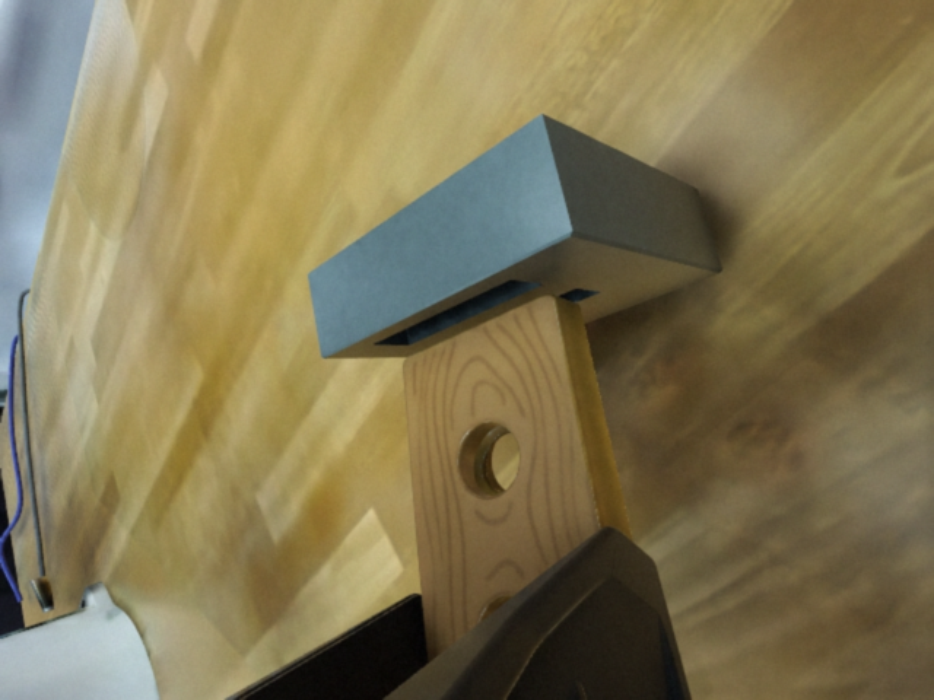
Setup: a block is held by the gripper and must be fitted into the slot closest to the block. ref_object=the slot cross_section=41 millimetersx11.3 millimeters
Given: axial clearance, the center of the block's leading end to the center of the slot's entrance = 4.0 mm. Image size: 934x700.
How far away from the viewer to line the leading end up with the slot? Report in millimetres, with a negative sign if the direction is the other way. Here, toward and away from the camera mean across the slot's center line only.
0.4

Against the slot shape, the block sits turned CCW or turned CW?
CW

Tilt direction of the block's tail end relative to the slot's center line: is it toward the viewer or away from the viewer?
toward

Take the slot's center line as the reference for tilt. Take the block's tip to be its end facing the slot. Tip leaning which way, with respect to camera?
Away from the camera.

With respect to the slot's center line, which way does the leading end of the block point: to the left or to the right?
right
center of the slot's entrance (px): x=452, y=316
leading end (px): x=483, y=328
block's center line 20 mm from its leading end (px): x=497, y=422
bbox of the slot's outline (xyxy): [371, 279, 545, 345]
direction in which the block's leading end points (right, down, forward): [-0.13, -0.92, 0.36]
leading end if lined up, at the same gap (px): x=456, y=335
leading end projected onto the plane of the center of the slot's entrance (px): x=479, y=310
